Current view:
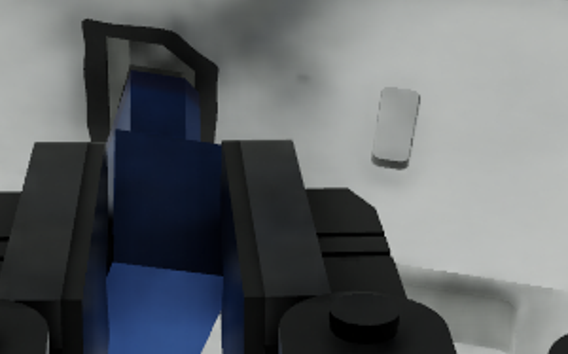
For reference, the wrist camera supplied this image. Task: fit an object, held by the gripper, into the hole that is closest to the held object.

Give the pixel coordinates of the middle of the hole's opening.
x=150, y=97
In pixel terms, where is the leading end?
x=149, y=124
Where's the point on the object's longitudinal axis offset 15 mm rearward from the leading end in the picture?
x=149, y=235
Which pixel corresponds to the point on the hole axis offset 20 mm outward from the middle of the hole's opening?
x=111, y=246
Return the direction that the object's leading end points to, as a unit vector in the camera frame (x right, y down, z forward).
[-0.04, -0.71, 0.70]
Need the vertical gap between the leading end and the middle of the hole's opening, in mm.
3.4
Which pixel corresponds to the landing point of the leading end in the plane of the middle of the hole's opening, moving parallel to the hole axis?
x=155, y=100
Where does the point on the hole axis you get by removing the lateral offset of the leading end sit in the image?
x=143, y=121
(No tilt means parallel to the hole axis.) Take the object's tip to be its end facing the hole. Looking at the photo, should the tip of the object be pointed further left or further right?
It should be pointed further right.
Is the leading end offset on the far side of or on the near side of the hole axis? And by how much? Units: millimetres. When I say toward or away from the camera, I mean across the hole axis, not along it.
0.4 mm to the far side
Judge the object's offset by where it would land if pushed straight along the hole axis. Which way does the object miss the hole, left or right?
right
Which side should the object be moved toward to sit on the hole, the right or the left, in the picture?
left
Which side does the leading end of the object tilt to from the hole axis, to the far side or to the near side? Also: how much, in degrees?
4.2° to the far side
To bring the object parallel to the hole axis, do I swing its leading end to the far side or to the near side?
near side
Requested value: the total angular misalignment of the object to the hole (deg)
11.8
